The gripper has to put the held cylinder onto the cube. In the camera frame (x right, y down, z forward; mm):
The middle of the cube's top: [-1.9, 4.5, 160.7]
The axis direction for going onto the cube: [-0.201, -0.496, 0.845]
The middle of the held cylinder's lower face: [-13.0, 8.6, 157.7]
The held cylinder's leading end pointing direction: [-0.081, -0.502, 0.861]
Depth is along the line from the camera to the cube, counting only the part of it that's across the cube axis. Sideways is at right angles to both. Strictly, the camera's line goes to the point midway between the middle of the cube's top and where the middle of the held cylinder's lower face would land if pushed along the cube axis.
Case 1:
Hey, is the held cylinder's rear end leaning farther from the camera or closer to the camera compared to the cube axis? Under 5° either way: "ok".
ok

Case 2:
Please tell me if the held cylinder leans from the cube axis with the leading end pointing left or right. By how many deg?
7° right

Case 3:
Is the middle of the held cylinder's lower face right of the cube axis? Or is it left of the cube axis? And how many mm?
12.0 mm left
